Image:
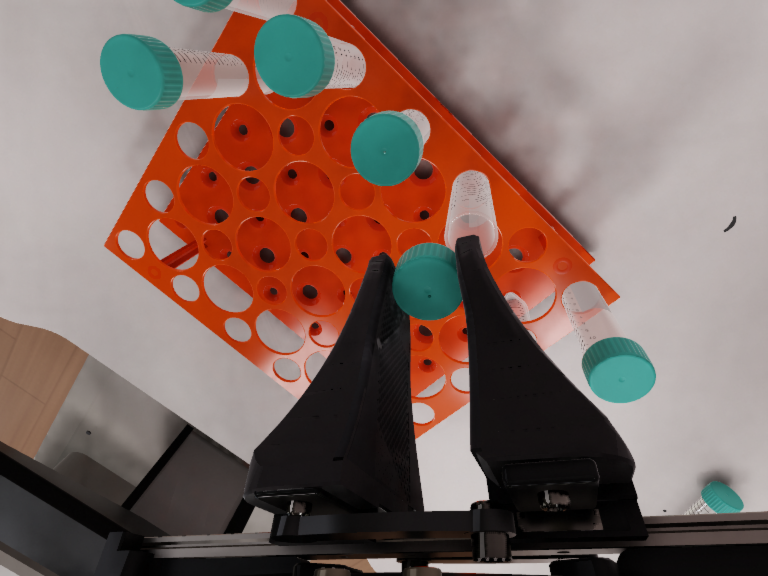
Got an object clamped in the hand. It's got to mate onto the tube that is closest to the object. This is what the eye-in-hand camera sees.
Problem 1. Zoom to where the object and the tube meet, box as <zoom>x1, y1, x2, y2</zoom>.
<zoom>310, 160, 530, 380</zoom>
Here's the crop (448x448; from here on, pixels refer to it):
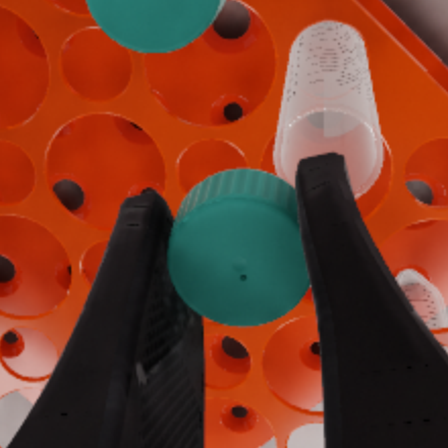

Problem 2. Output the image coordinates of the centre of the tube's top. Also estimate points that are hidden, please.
[327, 156]

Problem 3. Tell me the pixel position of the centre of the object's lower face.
[244, 234]

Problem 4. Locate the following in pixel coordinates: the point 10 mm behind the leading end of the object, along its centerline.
[239, 263]

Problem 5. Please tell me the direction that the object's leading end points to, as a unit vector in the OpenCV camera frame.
[0.16, -0.44, 0.88]

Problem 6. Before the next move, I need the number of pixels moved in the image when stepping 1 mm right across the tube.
6.6

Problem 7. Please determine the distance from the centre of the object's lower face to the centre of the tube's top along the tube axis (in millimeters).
9 mm

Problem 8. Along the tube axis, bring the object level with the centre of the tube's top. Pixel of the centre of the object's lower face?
[249, 210]

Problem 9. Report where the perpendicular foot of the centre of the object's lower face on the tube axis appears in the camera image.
[328, 177]

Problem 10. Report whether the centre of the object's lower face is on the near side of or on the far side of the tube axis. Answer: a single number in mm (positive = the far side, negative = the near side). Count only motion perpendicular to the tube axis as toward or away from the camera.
10

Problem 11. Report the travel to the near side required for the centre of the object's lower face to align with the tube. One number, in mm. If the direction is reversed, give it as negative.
10

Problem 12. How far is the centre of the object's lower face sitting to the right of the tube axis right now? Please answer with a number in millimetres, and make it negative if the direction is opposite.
-11

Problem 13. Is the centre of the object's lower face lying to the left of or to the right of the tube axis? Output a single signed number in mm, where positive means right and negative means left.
-11

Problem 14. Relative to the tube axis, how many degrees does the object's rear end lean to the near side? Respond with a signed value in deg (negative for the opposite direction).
-1

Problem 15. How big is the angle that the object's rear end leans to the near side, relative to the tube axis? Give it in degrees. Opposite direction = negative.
-1

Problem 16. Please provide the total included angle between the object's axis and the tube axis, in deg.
1 degree
